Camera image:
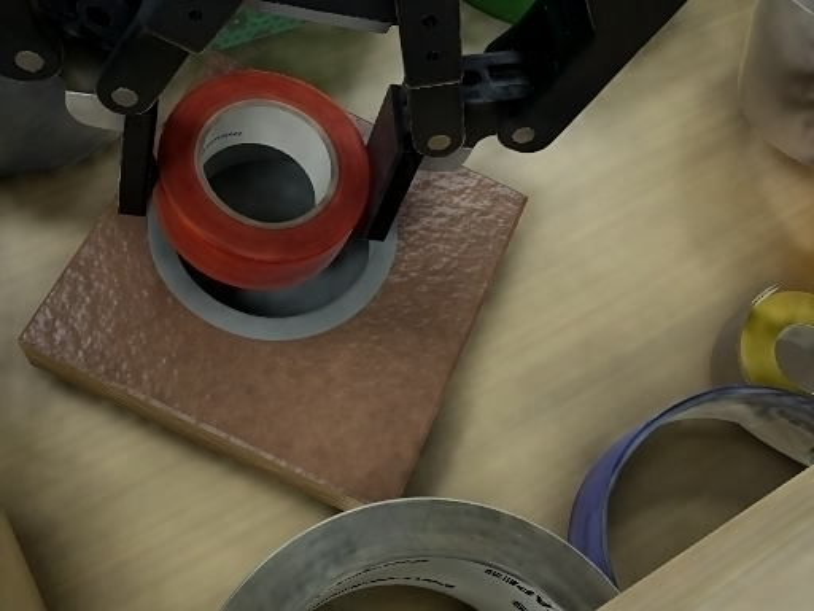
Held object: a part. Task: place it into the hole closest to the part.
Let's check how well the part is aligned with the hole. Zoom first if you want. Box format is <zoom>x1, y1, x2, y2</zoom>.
<zoom>30, 10, 450, 430</zoom>
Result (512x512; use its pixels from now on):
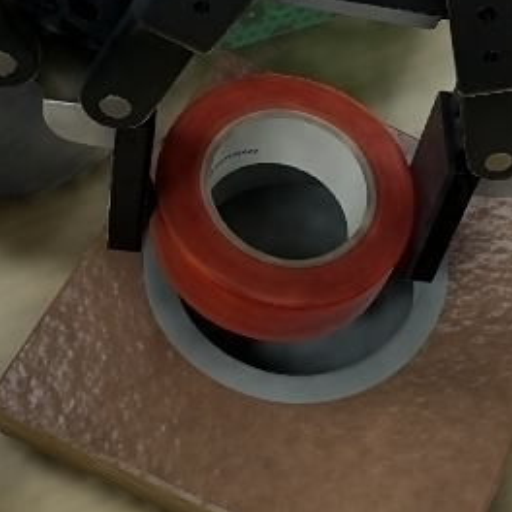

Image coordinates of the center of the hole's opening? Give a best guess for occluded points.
(299, 261)

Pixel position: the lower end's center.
(275, 228)

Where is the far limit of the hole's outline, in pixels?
(307, 156)

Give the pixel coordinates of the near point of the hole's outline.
(291, 375)

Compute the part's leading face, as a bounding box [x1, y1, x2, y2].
[149, 122, 393, 342]

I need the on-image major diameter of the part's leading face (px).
247

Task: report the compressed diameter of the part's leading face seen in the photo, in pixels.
214

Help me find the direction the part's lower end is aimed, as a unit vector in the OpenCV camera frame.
[-0.30, 0.34, 0.89]

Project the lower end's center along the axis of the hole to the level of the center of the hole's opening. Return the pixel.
(275, 238)

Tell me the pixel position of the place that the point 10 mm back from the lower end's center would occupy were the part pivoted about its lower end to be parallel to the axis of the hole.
(277, 205)

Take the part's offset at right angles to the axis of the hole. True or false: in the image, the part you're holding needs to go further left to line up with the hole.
False

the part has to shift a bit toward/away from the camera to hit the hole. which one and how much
toward, 5.2 mm

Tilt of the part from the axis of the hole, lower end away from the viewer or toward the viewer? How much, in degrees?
2° away

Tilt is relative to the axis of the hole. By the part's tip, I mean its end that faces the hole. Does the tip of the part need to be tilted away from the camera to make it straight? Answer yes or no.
no

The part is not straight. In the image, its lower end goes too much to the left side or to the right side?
left

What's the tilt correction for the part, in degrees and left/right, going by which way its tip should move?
7° right
